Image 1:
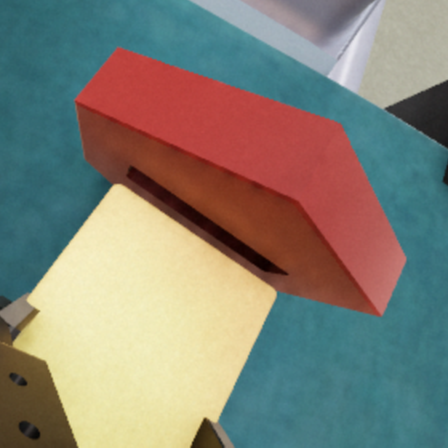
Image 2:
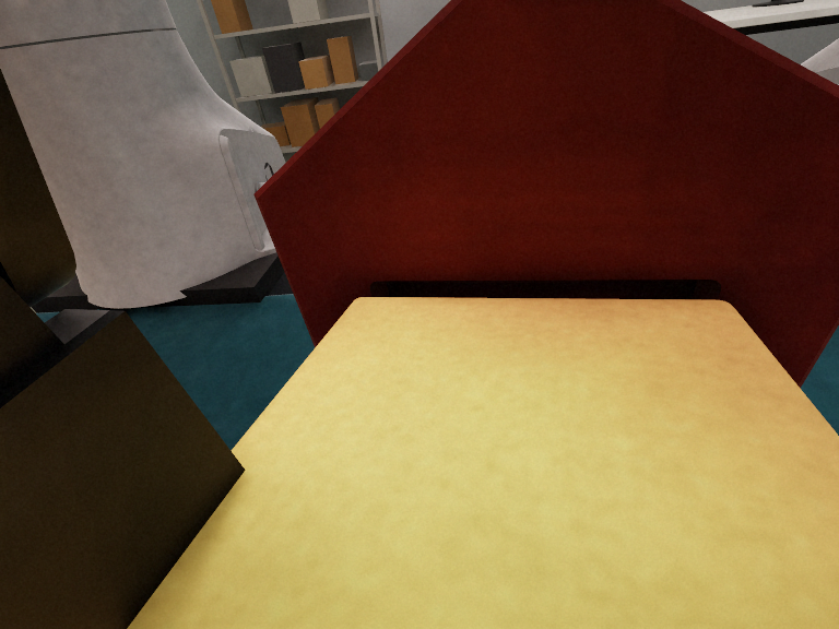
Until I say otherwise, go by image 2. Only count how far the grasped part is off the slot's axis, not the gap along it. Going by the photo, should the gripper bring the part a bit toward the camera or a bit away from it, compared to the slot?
A bit away from the camera, 1.9 mm.
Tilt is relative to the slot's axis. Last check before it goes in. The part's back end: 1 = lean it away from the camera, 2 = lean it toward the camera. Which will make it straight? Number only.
1
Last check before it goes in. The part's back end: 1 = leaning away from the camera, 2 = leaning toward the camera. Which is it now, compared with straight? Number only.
2
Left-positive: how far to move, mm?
-1.0 mm
